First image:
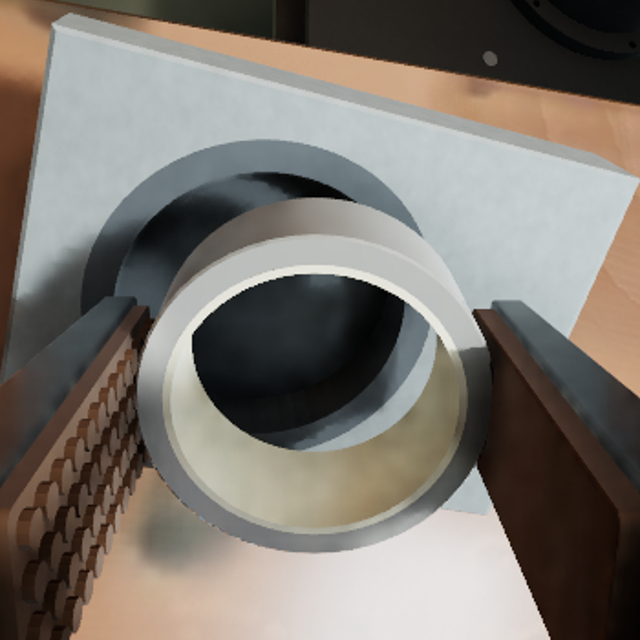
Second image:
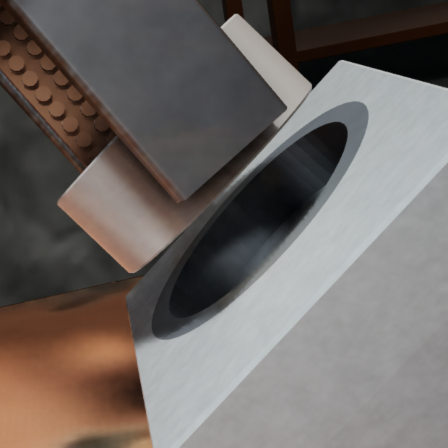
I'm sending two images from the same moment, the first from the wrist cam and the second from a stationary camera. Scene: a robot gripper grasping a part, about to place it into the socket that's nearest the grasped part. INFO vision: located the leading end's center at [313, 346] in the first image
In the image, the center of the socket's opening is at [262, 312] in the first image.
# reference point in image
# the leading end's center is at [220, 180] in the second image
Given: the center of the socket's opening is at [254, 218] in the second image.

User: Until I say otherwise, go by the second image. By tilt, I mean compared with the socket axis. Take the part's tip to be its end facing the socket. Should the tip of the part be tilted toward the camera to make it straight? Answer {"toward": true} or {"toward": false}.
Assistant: {"toward": false}
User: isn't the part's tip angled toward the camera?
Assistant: yes
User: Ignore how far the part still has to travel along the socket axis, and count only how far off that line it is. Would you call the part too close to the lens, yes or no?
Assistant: Yes
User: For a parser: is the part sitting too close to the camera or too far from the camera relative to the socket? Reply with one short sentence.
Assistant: It is too close to the camera.
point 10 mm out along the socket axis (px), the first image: [267, 343]
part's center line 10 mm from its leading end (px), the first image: [314, 377]
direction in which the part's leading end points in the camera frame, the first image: [0.00, -0.34, 0.94]
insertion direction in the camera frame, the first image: [-0.13, -0.40, 0.91]
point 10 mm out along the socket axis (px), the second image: [214, 183]
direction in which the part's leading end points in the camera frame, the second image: [0.72, 0.69, 0.01]
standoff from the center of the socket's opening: 11.0 mm
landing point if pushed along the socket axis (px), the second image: [265, 220]
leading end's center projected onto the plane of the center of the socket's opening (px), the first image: [304, 313]
